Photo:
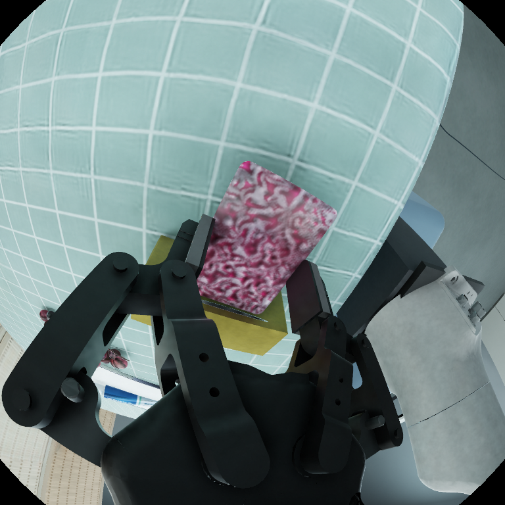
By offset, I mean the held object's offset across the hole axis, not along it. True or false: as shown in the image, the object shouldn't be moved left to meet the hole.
True
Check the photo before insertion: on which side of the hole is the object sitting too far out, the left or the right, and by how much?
The left, 3.4 mm
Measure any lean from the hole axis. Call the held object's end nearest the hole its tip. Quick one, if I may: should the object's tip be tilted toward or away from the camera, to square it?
Away
